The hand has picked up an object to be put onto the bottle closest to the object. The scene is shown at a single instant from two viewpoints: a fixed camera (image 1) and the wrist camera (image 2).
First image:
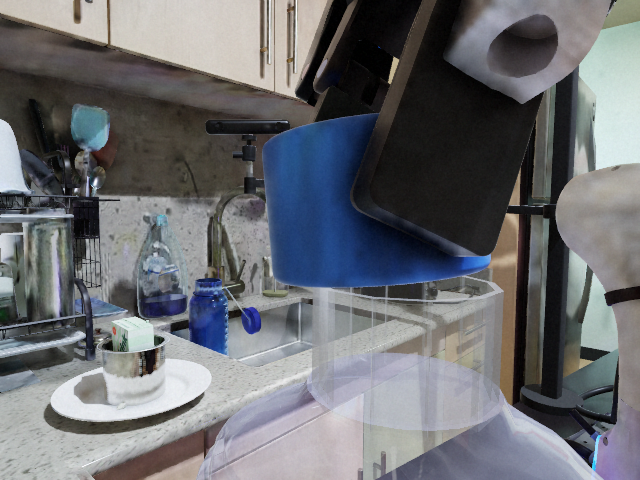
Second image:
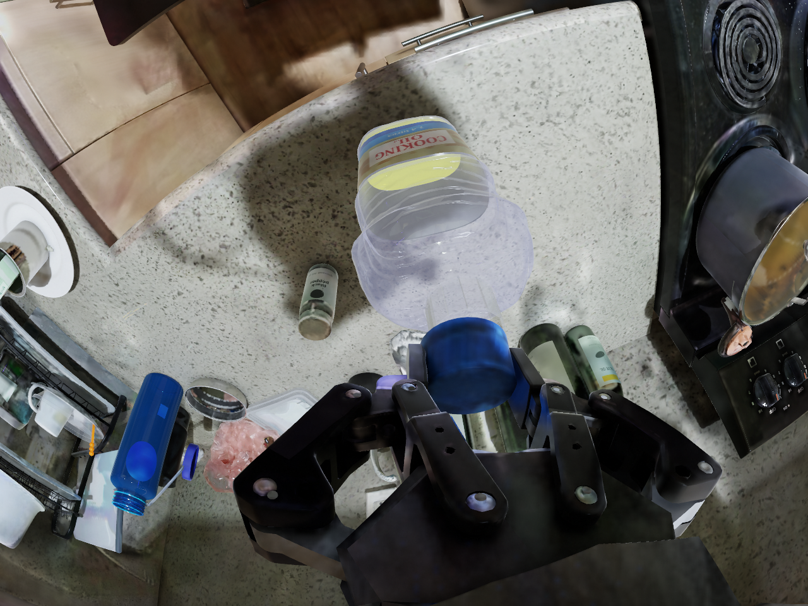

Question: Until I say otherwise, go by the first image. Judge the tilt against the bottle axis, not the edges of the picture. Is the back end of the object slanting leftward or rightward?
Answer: It slants leftward.

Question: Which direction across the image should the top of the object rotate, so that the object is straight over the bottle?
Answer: Right

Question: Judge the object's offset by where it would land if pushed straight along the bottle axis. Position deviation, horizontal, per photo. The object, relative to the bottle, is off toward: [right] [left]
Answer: Left

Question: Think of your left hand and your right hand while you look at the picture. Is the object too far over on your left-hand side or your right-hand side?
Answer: It's too far over on the left-hand side.

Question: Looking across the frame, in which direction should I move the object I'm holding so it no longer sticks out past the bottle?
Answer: To the right.
